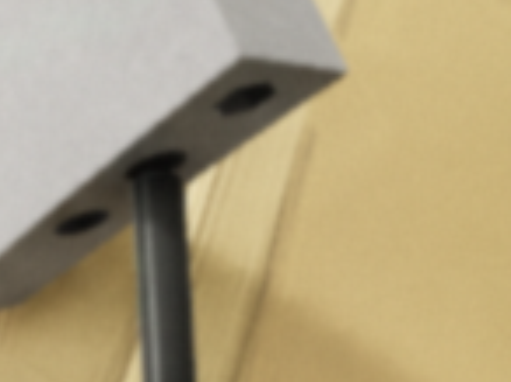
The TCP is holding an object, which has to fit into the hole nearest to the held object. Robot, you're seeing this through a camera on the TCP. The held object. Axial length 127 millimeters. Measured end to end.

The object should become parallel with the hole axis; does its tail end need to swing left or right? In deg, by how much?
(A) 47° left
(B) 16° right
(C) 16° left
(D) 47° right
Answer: B
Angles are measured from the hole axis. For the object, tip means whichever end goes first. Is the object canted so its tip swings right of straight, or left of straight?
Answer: Right
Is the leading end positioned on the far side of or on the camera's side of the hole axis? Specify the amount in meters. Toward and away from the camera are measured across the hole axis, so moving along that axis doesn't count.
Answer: 0.0021 m to the far side
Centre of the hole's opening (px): x=155, y=166
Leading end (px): x=157, y=175
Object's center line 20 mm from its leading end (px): x=164, y=273
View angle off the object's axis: 73°
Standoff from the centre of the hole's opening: 0.0011 m
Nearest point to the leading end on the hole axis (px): x=157, y=171
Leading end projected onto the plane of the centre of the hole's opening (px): x=155, y=170
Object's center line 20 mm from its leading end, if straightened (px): x=192, y=267
